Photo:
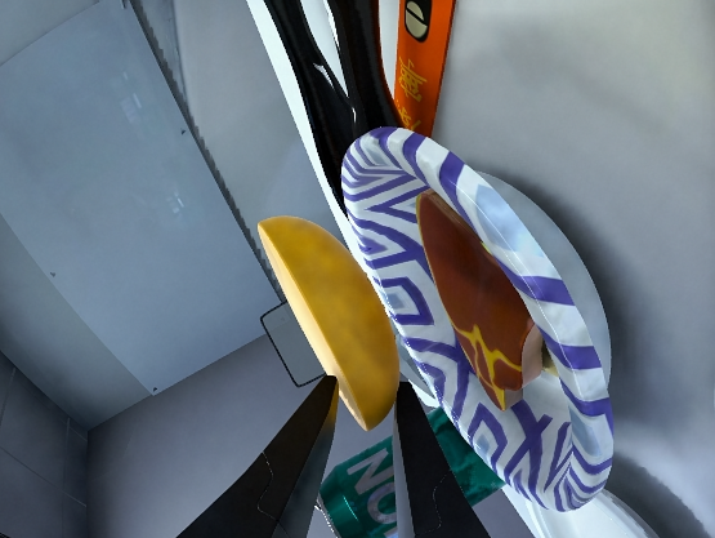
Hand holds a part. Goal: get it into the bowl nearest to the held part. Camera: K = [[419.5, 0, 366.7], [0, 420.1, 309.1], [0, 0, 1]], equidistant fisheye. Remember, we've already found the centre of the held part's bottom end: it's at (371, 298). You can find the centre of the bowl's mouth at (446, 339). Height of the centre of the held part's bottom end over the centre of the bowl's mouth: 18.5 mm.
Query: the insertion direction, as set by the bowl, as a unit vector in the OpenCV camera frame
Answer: [0.87, -0.47, 0.14]
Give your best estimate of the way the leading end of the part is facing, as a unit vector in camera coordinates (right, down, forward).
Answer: [0.86, -0.46, 0.21]
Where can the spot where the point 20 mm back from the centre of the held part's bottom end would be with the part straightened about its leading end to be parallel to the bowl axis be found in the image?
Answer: (316, 328)
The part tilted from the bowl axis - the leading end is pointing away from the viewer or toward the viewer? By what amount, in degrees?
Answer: Away, 4°
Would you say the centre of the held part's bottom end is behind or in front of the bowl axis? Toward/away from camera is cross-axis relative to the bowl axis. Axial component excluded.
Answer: In front
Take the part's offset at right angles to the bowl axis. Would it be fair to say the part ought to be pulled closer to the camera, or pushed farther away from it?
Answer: pushed
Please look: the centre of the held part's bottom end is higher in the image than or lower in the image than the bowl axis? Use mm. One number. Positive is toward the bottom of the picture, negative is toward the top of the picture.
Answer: -24
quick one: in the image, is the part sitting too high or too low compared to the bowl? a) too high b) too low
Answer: a
